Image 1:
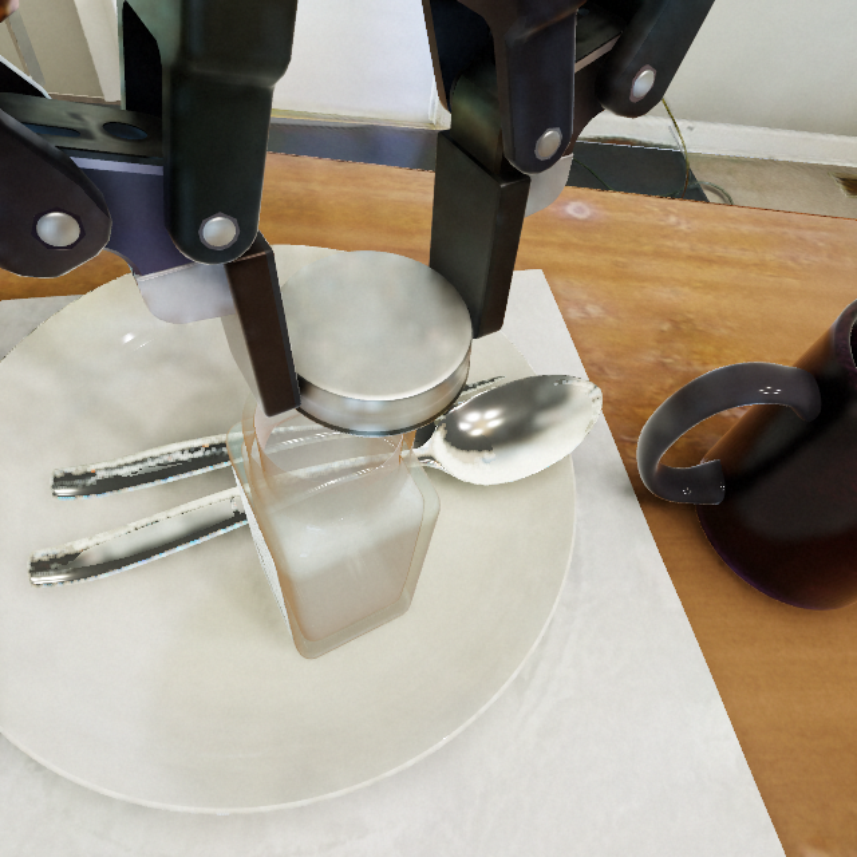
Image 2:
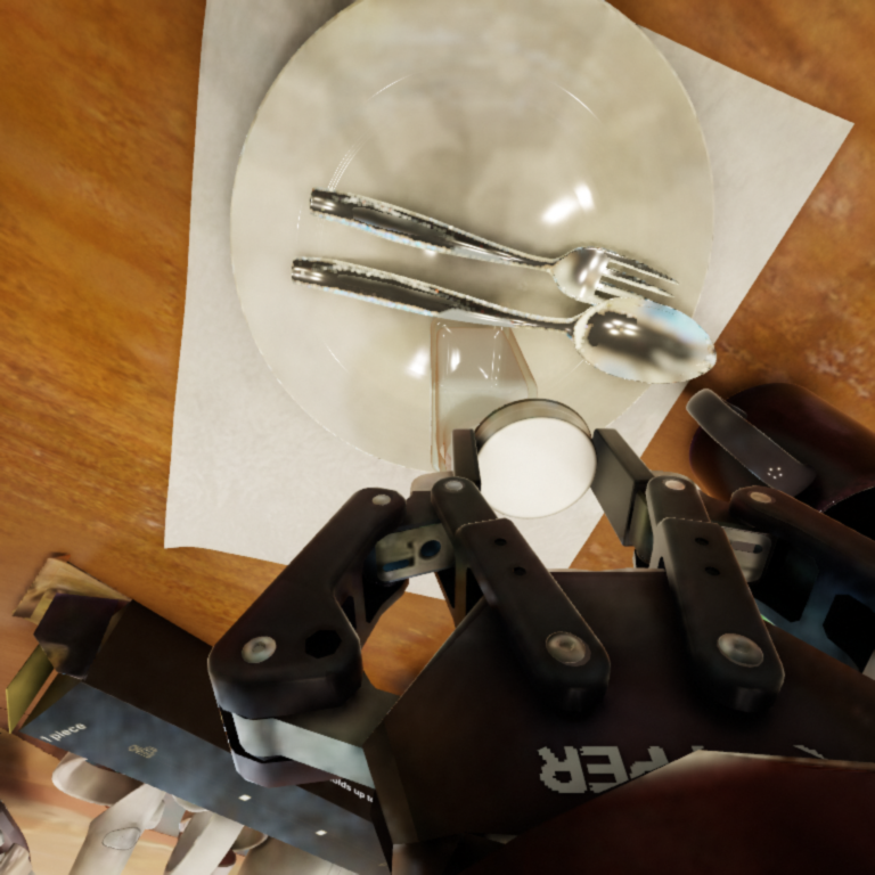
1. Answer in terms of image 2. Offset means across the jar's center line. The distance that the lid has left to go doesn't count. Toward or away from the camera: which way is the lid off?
Toward the camera

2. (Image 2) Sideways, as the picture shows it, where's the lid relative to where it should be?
Too far right

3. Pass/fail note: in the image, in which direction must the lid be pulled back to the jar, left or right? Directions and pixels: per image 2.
Left

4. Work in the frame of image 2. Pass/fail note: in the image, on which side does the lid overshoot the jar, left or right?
Right
